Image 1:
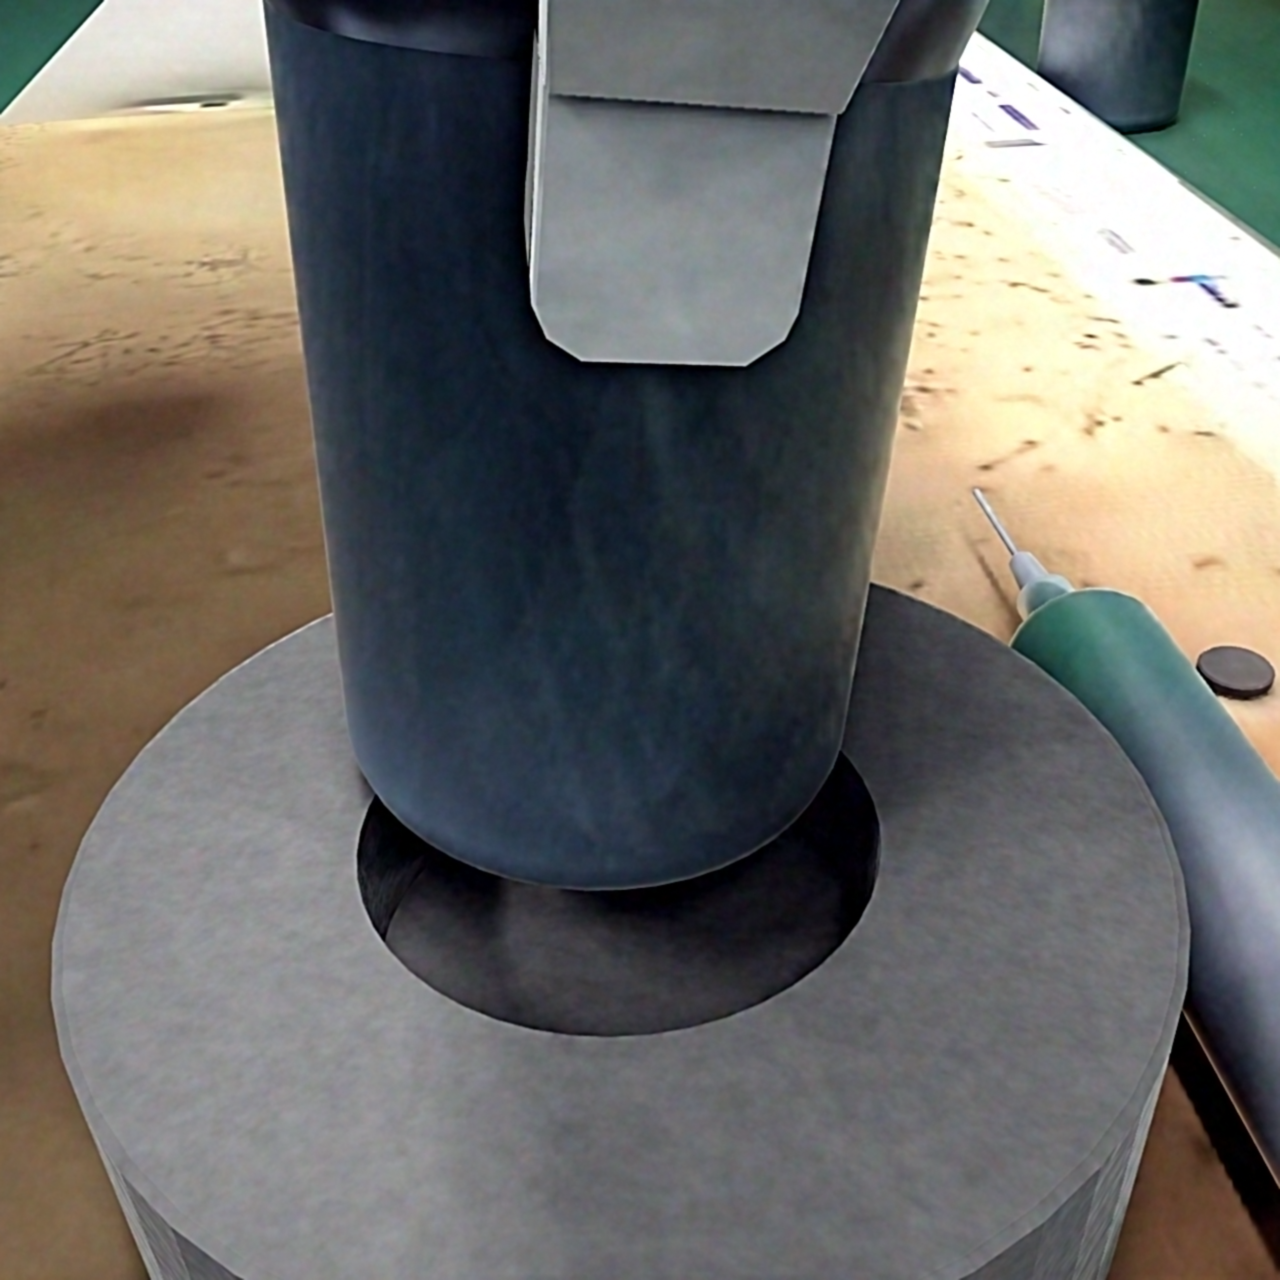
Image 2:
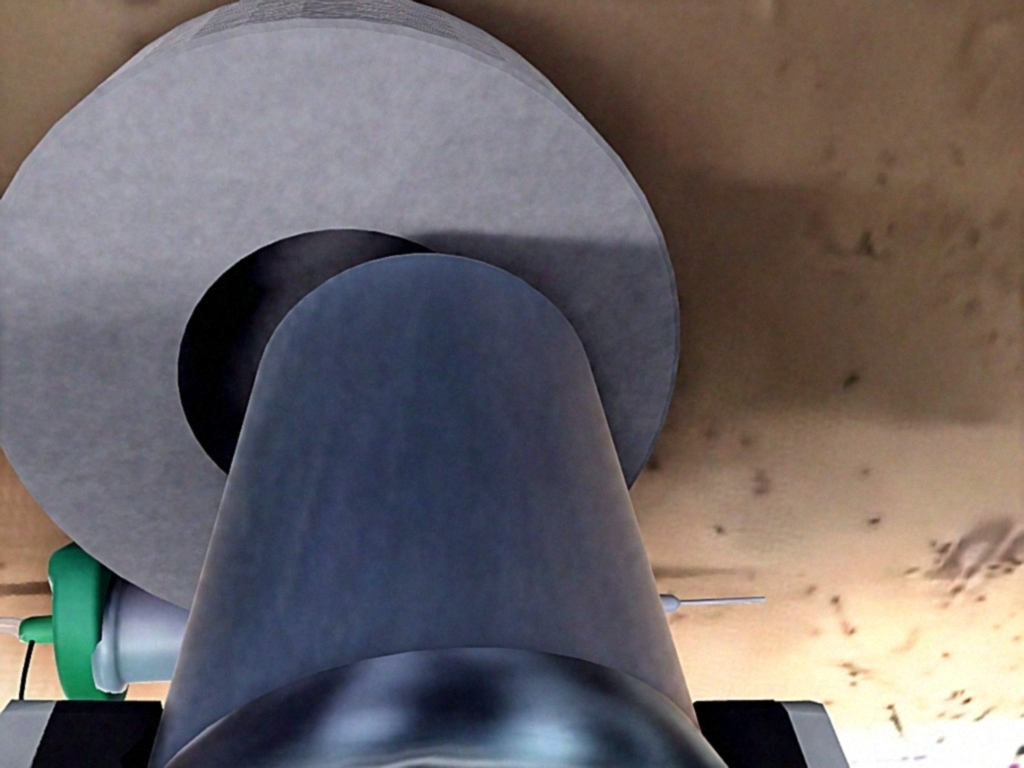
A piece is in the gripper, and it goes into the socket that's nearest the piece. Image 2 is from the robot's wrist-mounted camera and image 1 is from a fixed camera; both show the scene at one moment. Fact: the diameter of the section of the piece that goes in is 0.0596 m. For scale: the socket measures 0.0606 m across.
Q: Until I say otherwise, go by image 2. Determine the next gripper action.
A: Swing the piece's back end 4° right and 3° to the near side, pivoting on its leading end. Shift the piece 14 mm left. Then guide it straight in.
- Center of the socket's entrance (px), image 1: (618, 827)
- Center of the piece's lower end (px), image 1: (595, 718)
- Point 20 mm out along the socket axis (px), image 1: (611, 691)
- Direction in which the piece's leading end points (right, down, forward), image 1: [-0.04, 0.78, 0.62]
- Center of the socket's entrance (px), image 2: (350, 385)
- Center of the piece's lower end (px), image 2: (427, 396)
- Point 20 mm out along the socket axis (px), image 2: (349, 444)
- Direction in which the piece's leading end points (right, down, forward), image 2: [-0.09, -0.54, 0.83]
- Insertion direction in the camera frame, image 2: [-0.15, -0.49, 0.86]
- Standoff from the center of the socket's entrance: 6 mm
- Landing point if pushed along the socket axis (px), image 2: (424, 381)
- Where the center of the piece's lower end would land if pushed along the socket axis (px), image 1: (598, 753)
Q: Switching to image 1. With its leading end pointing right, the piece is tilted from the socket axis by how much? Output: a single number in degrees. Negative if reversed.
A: -4
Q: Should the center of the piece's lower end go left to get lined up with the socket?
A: No
